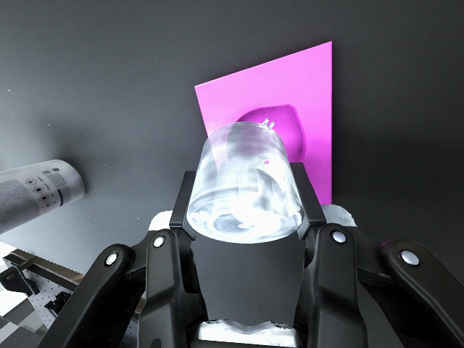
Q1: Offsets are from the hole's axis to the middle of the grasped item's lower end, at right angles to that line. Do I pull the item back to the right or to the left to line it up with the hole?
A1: right

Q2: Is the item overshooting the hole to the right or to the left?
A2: left

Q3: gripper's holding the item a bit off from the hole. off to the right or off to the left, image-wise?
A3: to the left

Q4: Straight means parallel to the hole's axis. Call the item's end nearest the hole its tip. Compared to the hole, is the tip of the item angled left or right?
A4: Left.

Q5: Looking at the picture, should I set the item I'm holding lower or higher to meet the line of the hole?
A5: higher

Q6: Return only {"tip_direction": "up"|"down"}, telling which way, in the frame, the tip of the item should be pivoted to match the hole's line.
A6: {"tip_direction": "down"}

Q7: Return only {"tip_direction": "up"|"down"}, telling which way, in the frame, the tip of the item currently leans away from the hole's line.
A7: {"tip_direction": "up"}
